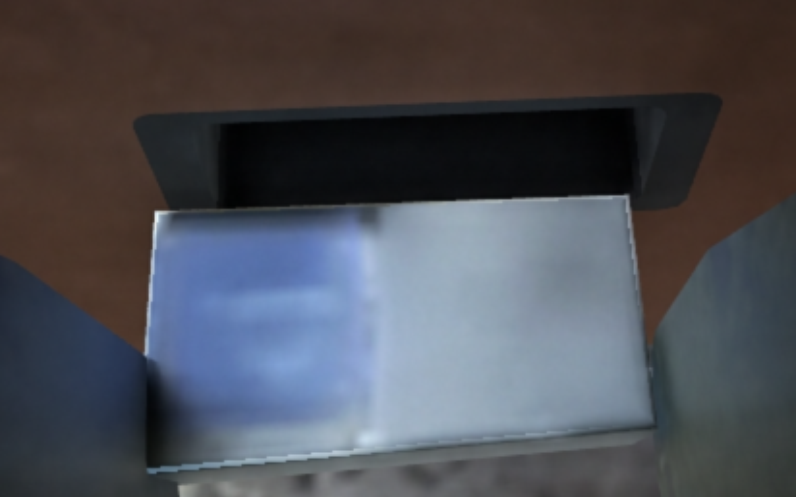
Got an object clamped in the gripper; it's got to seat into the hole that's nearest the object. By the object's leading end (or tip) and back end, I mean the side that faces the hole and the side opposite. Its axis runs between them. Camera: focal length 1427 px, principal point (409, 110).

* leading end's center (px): (394, 224)
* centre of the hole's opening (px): (428, 165)
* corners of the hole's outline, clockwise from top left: (185, 124), (669, 105), (640, 201), (219, 217)
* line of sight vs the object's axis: 77°
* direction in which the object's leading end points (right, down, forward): [-0.03, -0.95, 0.30]
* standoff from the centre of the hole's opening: 6 mm
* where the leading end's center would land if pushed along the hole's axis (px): (391, 138)
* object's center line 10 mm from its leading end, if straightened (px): (398, 376)
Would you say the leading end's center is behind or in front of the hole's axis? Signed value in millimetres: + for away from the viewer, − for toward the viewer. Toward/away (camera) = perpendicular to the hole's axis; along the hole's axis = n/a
-5
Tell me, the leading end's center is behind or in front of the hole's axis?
in front
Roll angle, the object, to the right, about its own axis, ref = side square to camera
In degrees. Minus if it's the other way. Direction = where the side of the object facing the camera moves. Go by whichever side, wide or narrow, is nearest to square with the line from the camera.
-1
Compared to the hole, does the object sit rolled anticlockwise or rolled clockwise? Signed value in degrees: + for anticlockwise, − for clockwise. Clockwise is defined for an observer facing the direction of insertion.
0
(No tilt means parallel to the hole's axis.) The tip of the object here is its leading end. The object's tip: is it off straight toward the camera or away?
Toward, by 10°.
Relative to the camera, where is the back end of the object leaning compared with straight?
Away from the camera
